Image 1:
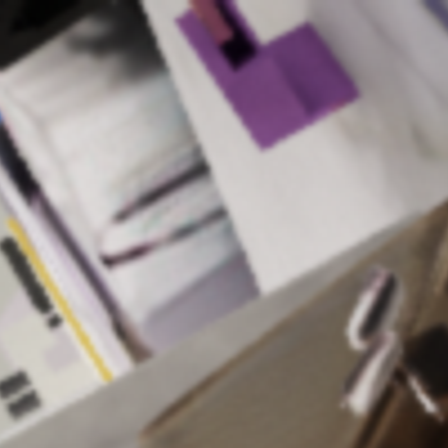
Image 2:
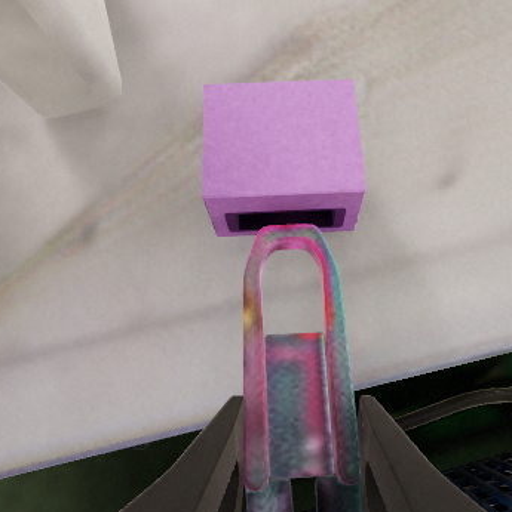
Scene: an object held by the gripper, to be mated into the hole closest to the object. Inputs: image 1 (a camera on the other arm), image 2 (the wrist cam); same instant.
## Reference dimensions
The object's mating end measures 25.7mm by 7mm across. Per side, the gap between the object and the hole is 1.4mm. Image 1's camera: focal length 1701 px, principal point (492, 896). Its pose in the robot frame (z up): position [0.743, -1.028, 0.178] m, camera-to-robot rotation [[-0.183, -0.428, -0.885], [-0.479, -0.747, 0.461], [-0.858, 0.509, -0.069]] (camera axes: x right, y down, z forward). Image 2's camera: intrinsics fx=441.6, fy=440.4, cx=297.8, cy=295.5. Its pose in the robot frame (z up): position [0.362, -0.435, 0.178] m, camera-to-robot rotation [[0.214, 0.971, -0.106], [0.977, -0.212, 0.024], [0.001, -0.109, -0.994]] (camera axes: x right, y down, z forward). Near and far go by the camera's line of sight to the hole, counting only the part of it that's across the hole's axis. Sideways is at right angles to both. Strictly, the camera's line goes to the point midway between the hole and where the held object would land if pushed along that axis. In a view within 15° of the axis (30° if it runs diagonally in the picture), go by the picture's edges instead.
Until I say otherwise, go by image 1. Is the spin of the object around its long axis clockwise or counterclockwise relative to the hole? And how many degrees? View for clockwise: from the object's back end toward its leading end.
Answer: clockwise, 2°
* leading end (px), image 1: (218, 28)
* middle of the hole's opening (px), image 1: (227, 33)
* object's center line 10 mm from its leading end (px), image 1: (206, 10)
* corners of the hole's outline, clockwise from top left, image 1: (200, 17), (221, 1), (253, 50), (233, 65)
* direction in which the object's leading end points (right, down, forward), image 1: [0.29, 0.19, 0.94]
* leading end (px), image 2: (288, 229)
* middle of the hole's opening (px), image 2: (285, 220)
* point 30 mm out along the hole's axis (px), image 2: (290, 319)
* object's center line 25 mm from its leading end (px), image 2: (293, 313)
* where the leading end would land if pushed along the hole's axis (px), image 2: (287, 217)
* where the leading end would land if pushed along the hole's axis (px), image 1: (222, 35)
